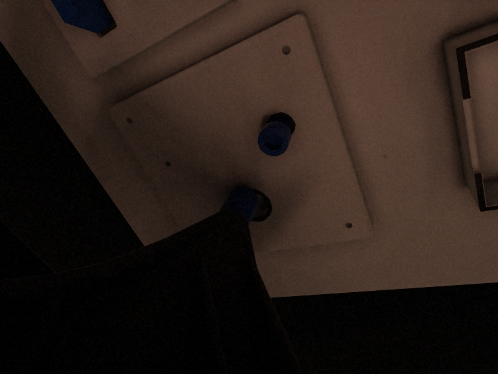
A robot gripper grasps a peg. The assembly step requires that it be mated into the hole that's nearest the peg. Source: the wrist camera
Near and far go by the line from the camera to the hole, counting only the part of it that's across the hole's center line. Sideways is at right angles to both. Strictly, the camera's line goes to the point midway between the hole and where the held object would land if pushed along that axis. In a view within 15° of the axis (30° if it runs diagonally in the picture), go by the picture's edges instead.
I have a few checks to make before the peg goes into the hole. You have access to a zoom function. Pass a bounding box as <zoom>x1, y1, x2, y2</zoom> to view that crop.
<zoom>190, 150, 290, 250</zoom>
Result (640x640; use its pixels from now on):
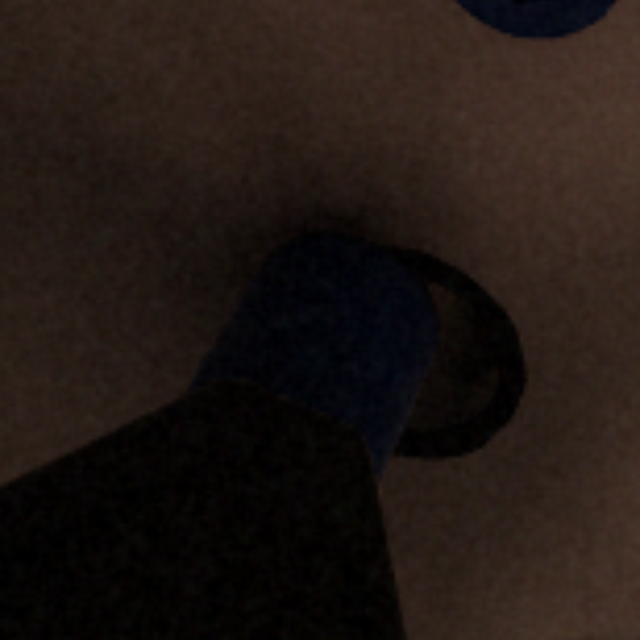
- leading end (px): x=346, y=313
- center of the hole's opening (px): x=401, y=356
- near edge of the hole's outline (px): x=440, y=284
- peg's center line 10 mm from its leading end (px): x=309, y=382
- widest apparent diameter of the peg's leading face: 197 px
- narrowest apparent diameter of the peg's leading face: 155 px
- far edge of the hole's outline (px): x=365, y=423
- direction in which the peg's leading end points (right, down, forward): [0.27, -0.51, 0.82]
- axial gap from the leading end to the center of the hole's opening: 4.9 mm
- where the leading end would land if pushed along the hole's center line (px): x=363, y=281
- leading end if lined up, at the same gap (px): x=385, y=388
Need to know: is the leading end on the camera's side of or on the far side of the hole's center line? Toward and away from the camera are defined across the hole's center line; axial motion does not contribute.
camera's side
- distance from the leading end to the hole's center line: 7.8 mm
